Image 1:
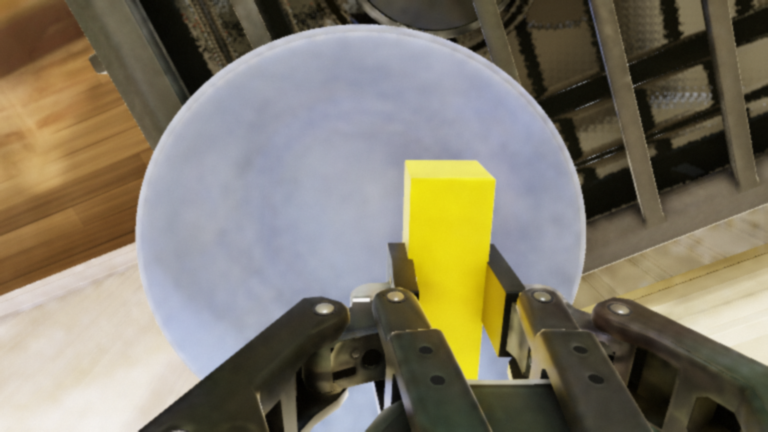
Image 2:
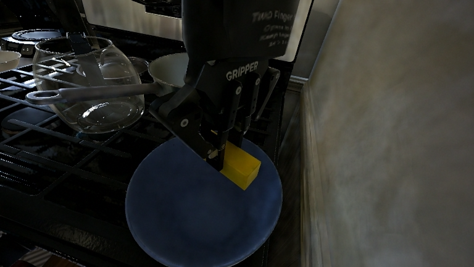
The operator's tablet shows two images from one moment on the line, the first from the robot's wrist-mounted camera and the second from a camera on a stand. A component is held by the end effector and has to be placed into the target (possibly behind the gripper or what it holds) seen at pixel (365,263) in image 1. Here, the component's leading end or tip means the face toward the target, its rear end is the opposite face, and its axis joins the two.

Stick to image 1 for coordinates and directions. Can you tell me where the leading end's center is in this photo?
(435, 264)
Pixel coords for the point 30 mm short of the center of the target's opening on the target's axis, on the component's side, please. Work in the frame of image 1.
(366, 301)
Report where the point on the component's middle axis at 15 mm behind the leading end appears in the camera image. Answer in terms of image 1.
(441, 281)
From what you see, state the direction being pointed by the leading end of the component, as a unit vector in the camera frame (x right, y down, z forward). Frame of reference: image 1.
[-0.03, -0.32, 0.95]
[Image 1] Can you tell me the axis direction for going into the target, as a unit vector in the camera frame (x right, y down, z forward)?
[-0.05, -0.31, 0.95]
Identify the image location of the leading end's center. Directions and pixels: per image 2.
(224, 164)
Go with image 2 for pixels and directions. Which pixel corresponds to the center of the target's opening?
(209, 178)
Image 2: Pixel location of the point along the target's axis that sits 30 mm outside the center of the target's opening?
(209, 161)
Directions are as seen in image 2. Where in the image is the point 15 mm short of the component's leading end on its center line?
(225, 156)
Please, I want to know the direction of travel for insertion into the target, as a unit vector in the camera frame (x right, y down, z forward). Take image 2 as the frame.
[-0.11, 0.75, 0.65]
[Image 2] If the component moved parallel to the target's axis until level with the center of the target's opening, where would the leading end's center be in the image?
(224, 164)
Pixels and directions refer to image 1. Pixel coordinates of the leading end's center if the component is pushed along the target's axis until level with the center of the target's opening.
(435, 263)
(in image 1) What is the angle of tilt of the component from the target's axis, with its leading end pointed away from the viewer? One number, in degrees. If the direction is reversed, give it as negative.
-0.1
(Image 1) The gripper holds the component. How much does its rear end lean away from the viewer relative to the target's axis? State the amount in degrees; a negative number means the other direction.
0.1
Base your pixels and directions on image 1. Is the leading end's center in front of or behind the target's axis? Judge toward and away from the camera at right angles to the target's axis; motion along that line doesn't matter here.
behind
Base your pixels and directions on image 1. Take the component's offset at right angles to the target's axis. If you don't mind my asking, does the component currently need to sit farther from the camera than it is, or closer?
closer
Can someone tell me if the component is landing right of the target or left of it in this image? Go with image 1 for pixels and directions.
It's landing right of it.
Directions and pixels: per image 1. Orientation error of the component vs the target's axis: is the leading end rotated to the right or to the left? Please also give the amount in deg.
1.2° right
